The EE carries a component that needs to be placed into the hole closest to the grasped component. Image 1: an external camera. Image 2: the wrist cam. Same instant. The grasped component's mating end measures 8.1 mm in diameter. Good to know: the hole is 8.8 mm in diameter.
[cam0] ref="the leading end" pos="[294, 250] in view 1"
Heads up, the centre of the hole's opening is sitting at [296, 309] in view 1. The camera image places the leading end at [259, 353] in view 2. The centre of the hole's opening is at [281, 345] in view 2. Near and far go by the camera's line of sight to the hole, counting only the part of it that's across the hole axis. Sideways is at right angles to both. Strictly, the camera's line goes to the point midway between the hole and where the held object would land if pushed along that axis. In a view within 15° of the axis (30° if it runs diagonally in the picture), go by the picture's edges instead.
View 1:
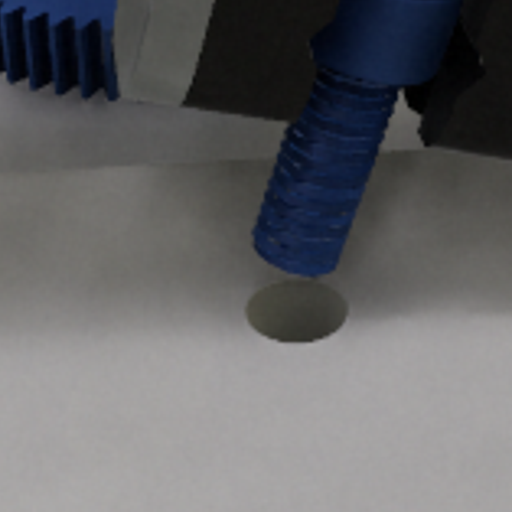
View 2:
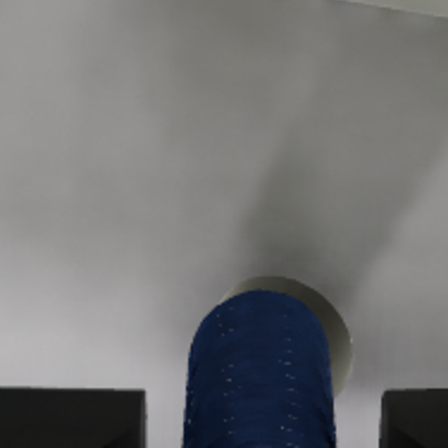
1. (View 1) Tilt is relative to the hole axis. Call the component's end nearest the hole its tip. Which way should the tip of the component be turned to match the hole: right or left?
Right
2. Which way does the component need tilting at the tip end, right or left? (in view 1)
Right
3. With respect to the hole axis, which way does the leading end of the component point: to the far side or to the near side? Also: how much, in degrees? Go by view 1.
near side, 9°
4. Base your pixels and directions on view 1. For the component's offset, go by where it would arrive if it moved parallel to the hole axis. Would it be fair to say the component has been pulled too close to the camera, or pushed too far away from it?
pushed
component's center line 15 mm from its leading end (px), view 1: [345, 102]
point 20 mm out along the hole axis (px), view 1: [296, 126]
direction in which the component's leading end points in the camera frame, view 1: [-0.19, 0.79, 0.58]
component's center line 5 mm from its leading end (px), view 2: [259, 400]
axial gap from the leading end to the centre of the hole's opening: 4.6 mm
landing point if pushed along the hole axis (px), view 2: [281, 306]
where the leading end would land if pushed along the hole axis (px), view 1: [294, 290]
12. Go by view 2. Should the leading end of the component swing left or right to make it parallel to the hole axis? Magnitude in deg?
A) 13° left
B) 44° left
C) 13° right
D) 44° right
C
